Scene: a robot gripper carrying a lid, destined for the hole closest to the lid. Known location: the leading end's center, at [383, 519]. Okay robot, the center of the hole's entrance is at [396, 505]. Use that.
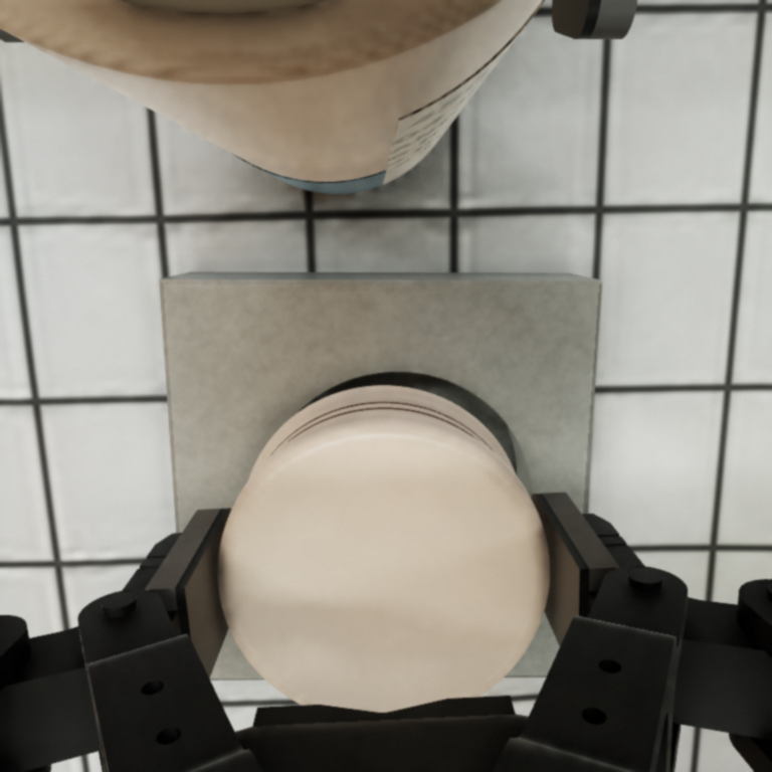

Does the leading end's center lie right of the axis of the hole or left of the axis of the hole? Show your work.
Leading end at [383, 519], hole at [396, 505]
Gap along the axis ≈ 7.3 mm
Pushed straight in, it lands at [382, 507]
Its miss has a component of 13.8 px left
Scale that way ≈ 4.1 px/mm
Offset = 13.8 / 4.1 = 3.4 mm
Answer: left
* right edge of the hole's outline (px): [532, 496]
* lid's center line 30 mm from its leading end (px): [384, 584]
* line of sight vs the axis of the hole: 23°
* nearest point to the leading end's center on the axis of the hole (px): [397, 517]
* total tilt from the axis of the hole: 1°
